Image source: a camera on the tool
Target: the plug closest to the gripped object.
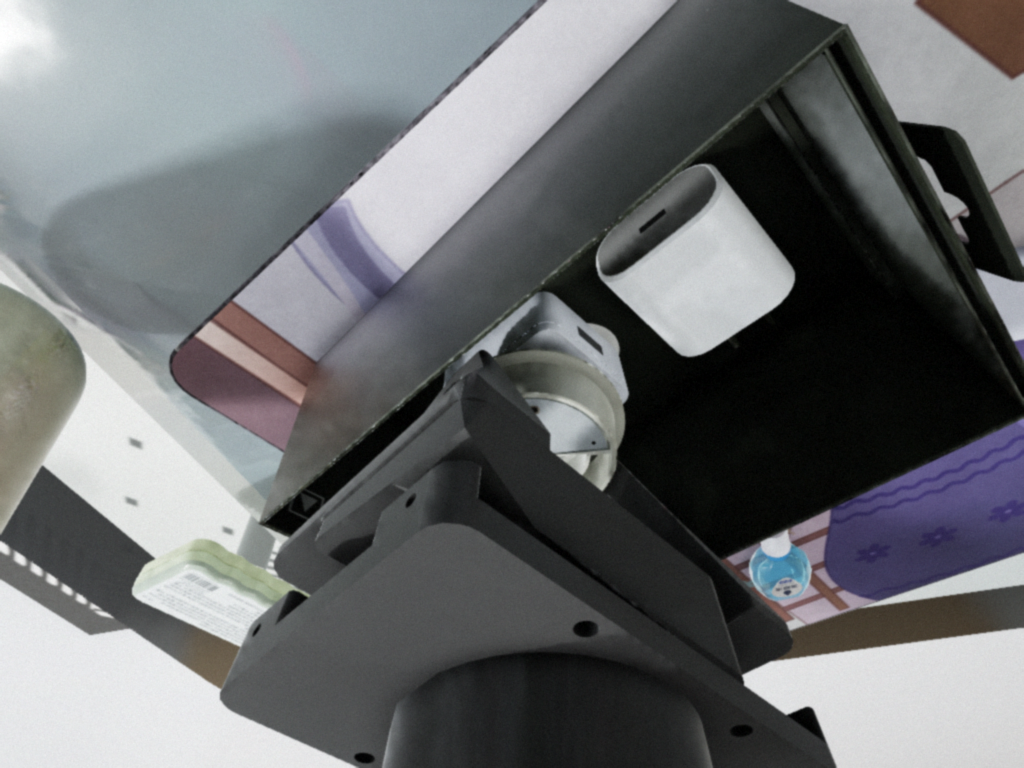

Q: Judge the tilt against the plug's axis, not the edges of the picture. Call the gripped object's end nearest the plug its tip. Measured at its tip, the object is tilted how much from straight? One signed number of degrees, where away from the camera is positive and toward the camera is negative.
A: +7°
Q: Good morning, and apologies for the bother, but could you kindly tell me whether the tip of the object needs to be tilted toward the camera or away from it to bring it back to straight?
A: Toward
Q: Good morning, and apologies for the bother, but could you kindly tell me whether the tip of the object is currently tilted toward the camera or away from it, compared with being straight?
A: Away
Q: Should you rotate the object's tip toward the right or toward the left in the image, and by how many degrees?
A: Toward the left, 5°
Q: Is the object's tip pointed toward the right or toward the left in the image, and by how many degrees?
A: Toward the right, 5°
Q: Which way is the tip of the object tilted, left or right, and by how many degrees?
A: Right, 5 degrees
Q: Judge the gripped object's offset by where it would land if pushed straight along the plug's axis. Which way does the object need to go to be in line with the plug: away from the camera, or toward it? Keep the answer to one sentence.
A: It needs to go away from the camera.
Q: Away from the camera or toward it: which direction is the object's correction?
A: Away from the camera.
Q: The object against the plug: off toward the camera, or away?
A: toward the camera
